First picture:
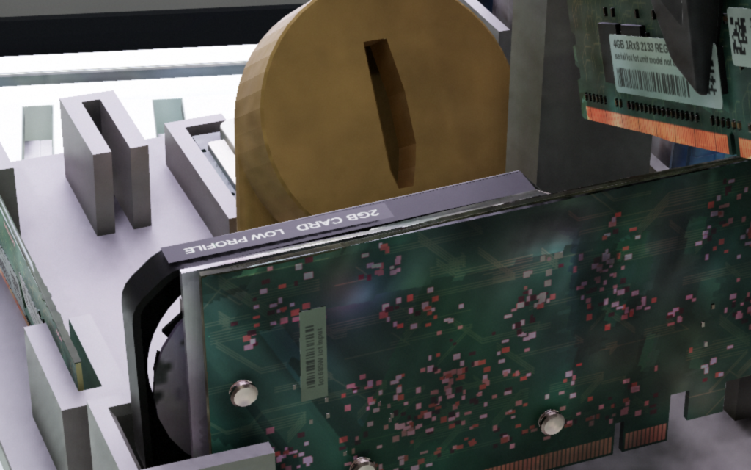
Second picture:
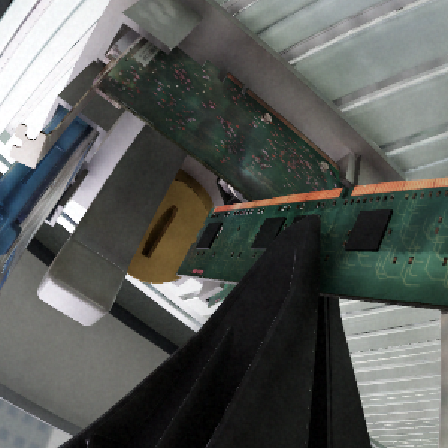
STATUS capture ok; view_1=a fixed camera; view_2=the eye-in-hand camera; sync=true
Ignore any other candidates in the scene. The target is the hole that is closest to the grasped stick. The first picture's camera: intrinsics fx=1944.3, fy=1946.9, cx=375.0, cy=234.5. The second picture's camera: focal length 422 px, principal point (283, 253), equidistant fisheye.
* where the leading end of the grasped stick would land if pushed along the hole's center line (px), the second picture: (154, 230)
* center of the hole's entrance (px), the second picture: (159, 230)
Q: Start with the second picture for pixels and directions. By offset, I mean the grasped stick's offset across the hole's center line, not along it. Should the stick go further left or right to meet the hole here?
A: right
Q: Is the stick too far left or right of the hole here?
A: left
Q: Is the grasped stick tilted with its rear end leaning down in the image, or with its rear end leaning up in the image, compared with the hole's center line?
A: up
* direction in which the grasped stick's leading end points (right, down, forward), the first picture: [-0.23, -0.13, 0.96]
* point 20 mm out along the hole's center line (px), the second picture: (165, 231)
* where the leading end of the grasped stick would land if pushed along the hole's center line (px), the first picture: (401, 103)
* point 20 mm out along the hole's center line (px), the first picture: (423, 102)
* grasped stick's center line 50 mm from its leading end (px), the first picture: (673, 50)
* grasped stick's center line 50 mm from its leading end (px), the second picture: (274, 239)
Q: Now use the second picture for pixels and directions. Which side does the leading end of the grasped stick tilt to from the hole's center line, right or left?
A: left
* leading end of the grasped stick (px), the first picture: (574, 39)
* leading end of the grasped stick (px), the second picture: (195, 241)
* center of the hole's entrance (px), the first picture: (393, 113)
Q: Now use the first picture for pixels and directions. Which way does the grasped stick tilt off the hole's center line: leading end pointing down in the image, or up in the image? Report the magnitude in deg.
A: up, 8.5 deg
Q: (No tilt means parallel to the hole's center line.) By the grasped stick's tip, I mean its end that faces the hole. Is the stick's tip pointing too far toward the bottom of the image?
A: No
